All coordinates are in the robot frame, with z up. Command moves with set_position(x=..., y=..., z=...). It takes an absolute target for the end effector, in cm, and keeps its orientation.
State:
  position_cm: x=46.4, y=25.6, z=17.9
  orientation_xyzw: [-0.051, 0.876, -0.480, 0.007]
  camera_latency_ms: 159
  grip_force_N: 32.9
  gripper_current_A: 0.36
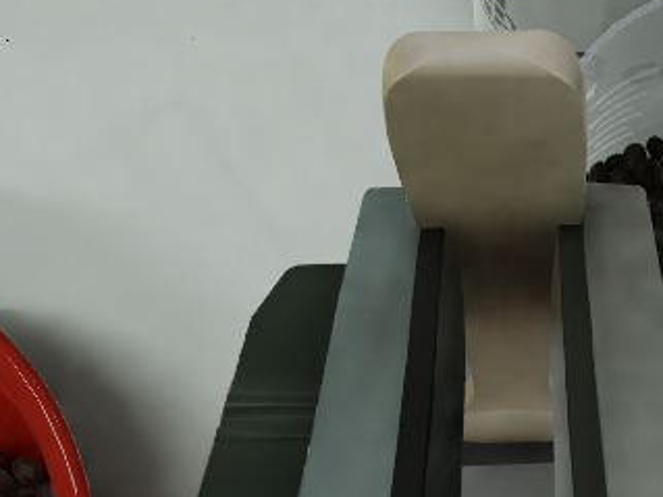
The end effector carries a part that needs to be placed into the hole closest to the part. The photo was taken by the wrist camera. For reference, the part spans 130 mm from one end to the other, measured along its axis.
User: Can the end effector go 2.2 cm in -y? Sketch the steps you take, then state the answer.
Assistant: Now at x=46.4, y=25.6, z=17.9
Move by x=0.0, y=-2.2, z=0.0
x: 46.4 + 0.0 = 46.4
y: 25.6 - 2.2 = 23.4
z: 17.9 + 0.0 = 17.9
=> set_position(x=46.4, y=23.4, z=17.9)
